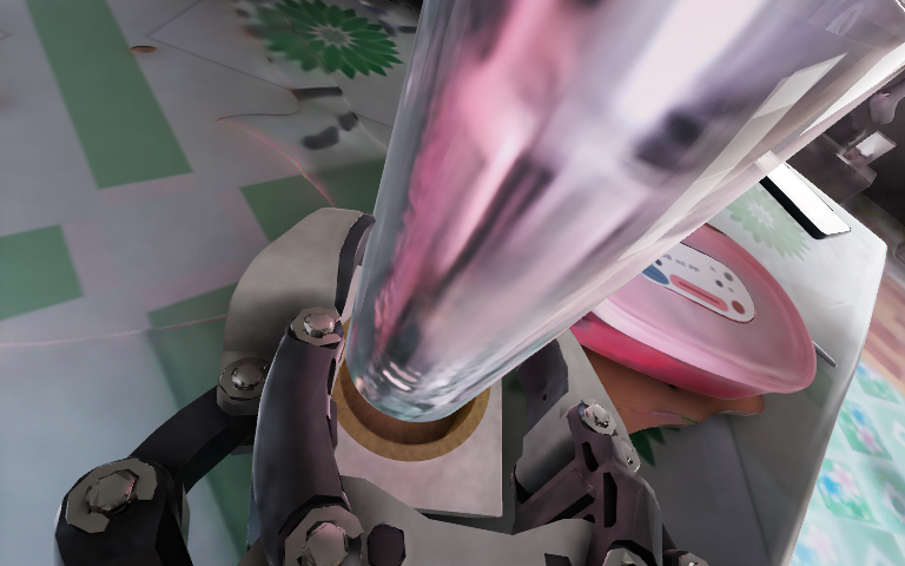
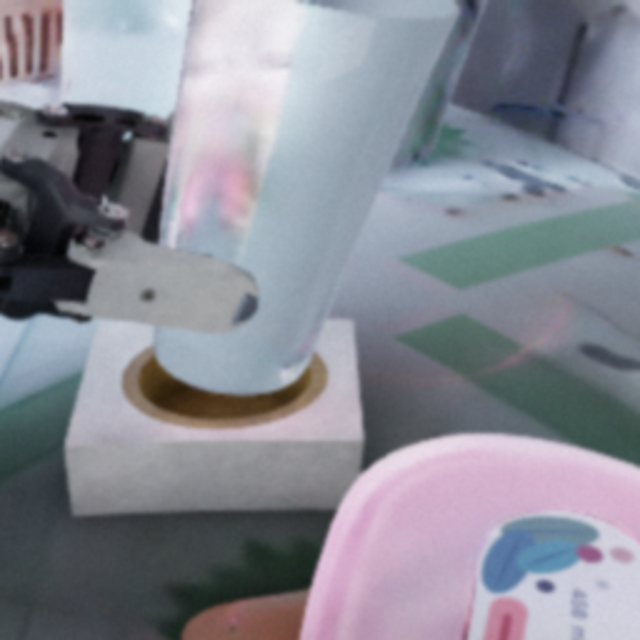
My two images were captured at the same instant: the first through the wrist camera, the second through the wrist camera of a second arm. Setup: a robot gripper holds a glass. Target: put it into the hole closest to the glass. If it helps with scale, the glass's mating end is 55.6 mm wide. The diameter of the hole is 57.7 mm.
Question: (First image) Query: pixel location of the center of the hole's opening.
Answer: (413, 369)
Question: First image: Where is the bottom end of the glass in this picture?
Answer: (411, 358)
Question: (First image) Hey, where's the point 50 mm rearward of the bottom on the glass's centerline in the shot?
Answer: (462, 279)
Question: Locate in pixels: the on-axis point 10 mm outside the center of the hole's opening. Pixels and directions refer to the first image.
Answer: (418, 360)
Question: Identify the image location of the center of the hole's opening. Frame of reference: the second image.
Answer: (224, 374)
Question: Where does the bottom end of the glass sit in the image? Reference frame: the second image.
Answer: (230, 352)
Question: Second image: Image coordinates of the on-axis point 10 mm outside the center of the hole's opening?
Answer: (225, 348)
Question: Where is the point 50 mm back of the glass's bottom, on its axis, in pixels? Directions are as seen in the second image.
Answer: (260, 224)
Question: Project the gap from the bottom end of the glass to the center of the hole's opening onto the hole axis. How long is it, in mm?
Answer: 7.0 mm
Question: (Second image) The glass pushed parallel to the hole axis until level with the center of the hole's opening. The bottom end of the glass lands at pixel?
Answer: (229, 370)
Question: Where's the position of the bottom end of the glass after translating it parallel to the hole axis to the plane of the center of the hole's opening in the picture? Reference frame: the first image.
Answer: (407, 364)
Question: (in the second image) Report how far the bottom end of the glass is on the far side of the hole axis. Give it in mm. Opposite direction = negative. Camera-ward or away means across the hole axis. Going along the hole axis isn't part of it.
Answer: 2.4
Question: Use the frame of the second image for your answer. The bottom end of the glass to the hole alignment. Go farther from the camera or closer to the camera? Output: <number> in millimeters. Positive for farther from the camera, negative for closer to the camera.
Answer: -2.4
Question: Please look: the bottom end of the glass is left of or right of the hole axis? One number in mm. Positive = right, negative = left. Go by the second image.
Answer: 1.6
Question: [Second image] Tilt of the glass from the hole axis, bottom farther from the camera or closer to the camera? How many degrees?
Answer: farther, 5°
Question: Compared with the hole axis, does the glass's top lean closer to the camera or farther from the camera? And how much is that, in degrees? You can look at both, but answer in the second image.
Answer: closer, 5°
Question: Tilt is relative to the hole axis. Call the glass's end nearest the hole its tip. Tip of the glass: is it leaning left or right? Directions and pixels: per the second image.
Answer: Left.
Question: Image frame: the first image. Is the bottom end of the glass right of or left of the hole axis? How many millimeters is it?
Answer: left, 2.4 mm
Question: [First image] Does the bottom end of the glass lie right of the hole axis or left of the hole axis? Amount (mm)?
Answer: left, 2.4 mm
